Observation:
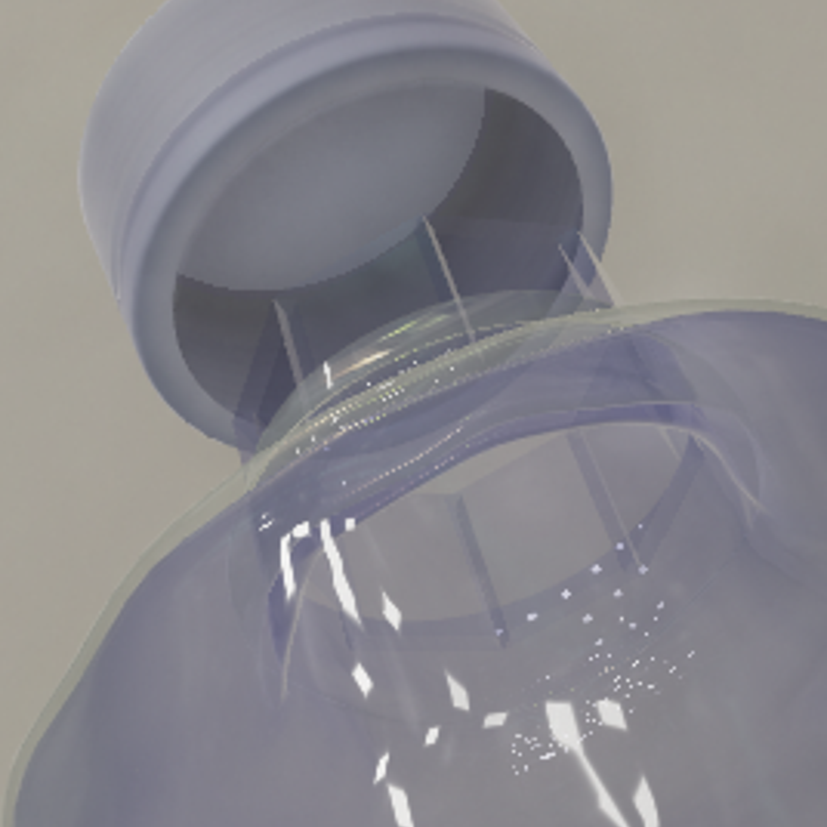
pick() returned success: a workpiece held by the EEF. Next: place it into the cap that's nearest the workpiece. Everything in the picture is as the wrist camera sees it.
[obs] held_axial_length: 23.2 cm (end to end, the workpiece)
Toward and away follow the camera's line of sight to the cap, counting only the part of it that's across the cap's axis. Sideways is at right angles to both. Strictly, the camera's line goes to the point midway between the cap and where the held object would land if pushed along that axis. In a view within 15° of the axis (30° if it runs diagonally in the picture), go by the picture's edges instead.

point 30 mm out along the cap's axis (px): x=619, y=648
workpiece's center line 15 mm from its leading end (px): x=507, y=563
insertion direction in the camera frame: [-0.38, -0.52, 0.77]
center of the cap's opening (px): x=385, y=266
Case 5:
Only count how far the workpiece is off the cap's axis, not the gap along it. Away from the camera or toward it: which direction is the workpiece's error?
Away from the camera.
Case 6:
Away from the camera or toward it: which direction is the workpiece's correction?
Toward the camera.
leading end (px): x=438, y=370
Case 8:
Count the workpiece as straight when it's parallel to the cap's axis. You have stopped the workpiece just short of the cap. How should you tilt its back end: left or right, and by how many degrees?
Right, 9°
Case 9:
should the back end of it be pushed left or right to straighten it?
right
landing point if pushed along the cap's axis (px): x=420, y=340
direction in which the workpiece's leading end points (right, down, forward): [-0.24, -0.58, 0.78]
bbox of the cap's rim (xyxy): [172, 80, 580, 435]
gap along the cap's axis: 2.9 mm
